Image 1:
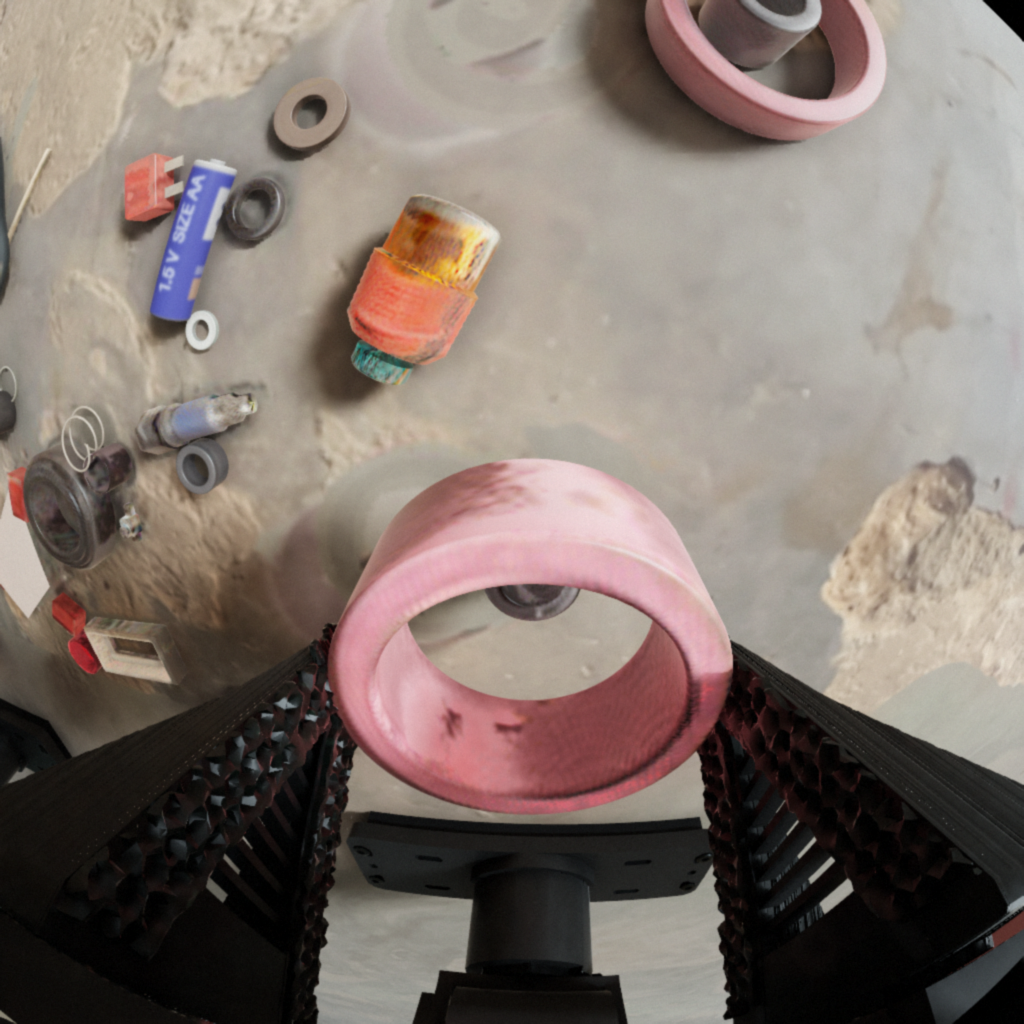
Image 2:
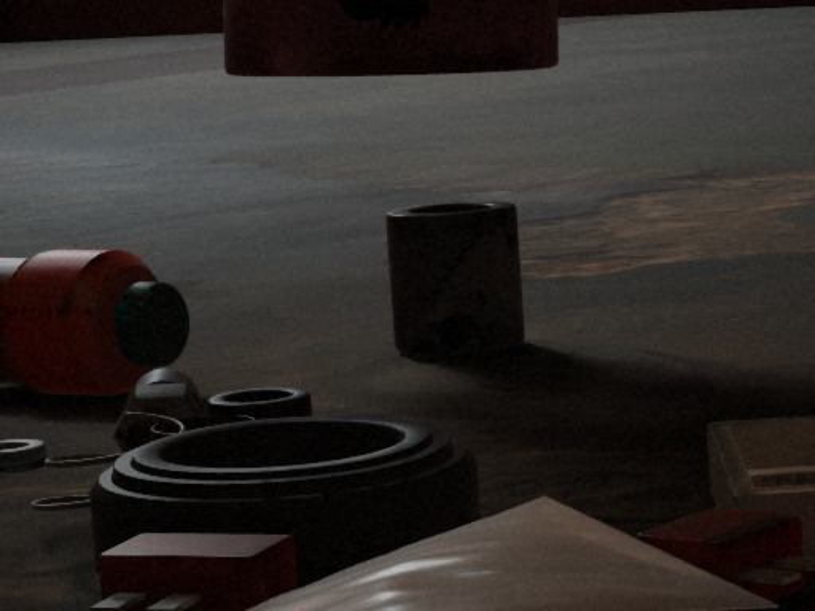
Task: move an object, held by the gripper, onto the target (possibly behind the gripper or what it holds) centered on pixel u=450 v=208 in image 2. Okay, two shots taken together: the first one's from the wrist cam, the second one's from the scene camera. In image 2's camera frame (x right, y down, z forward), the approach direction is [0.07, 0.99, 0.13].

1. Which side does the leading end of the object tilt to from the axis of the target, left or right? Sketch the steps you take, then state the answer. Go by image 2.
Leading end at x=391, y=70
10 mm back along its center line: x=390, y=22
If it were straight, that would be at x=388, y=22
The difference has a component of 2.2 px right
At about 4.77 px/mm, that's 2.2 / 4.77 = 0.5 mm
Its tail end leans asin(0.5 / 10) = 3° that way, so its leading end points left
Answer: left
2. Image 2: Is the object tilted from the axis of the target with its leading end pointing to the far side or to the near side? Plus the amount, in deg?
near side, 1 degree
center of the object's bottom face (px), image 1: x=529, y=612
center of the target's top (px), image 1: x=532, y=581
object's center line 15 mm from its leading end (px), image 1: x=530, y=660
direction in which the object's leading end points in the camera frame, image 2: [0.02, 0.99, 0.11]
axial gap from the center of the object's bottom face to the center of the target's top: 29.7 mm
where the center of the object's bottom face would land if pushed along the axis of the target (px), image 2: x=401, y=211
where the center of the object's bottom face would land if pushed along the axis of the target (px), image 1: x=532, y=547
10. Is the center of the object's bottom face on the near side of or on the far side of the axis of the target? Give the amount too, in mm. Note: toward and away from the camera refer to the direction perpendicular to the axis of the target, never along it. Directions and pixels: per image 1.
near side, 10.4 mm
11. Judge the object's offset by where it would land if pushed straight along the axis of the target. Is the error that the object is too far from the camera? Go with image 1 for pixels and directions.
No
